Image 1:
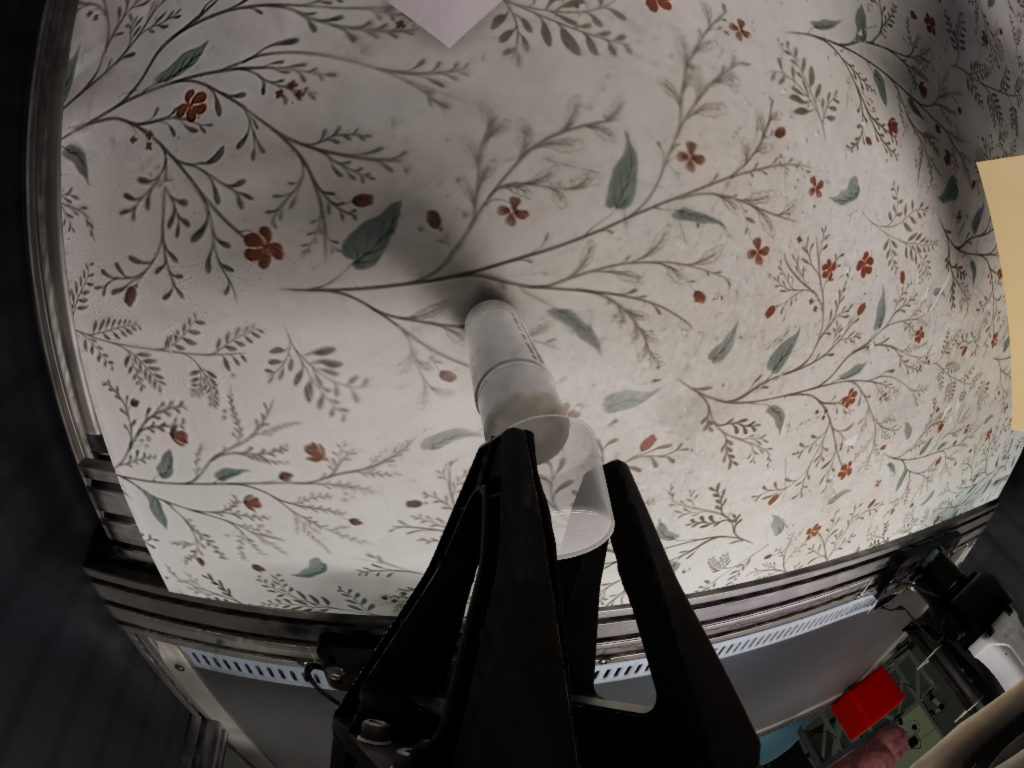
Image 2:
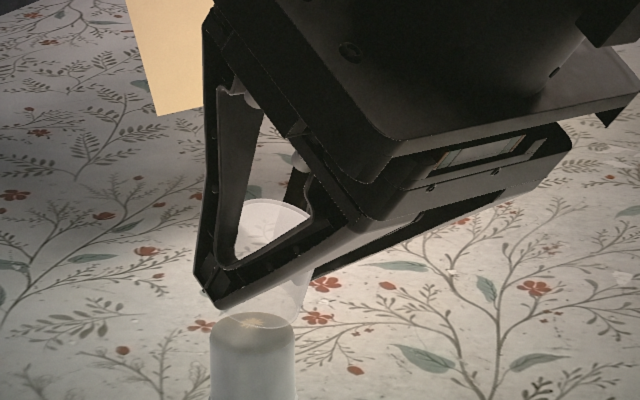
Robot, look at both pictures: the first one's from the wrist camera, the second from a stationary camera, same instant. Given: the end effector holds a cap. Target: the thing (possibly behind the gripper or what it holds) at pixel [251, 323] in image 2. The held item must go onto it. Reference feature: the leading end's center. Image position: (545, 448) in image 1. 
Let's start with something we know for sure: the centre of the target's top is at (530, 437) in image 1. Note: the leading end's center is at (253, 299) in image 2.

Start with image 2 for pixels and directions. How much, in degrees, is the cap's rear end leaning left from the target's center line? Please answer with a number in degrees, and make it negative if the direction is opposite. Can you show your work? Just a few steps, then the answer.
Leading end at (253, 299)
20 mm back along its center line: (274, 239)
If it were straight, that would be at (252, 231)
The difference has a component of 21.8 px right
At about 3.75 px/mm, that's 21.8 / 3.75 = 5.8 mm
Its rear end leans asin(5.8 / 20) = 17° that way, so its leading end points left
So: -17
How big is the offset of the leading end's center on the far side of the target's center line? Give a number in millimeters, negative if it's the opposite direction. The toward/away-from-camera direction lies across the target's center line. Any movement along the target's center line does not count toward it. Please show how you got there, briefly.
Image 2: leading end at (253, 299), target at (251, 323)
Image 1: leading end at (545, 448), target at (530, 437)
Let g be the gap along the axis, d the offset away from image 2's camera, and s the offset to the right in image 2
s ≈ 0.6 mm
In image 2 it looks 6.5 mm out along the axis: 0.9 g + 0.44 d = 6.5
In image 1 it looks 2.7 mm across the axis (right is positive): 1.0 d + 0.01 s = 2.7
Solving: g = 5.9 mm, d = 2.7 mm
So: 2.7
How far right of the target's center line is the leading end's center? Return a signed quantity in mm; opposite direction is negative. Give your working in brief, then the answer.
Leading end at (253, 299), target at (251, 323)
Gap along the axis ≈ 5.9 mm
Pushed straight on, it lands at (253, 318)
Its miss has a component of 2.0 px right
Scale that way ≈ 3.66 px/mm
Offset = 2.0 / 3.66 = 0.5 mm
So: 0.5
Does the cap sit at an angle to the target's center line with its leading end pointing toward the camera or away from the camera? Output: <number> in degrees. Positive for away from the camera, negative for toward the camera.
9
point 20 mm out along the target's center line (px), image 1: (546, 484)
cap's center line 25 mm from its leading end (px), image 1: (559, 537)
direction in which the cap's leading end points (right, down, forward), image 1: [-0.08, -0.70, 0.71]
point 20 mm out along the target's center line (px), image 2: (250, 256)
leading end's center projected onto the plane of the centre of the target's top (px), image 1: (540, 436)
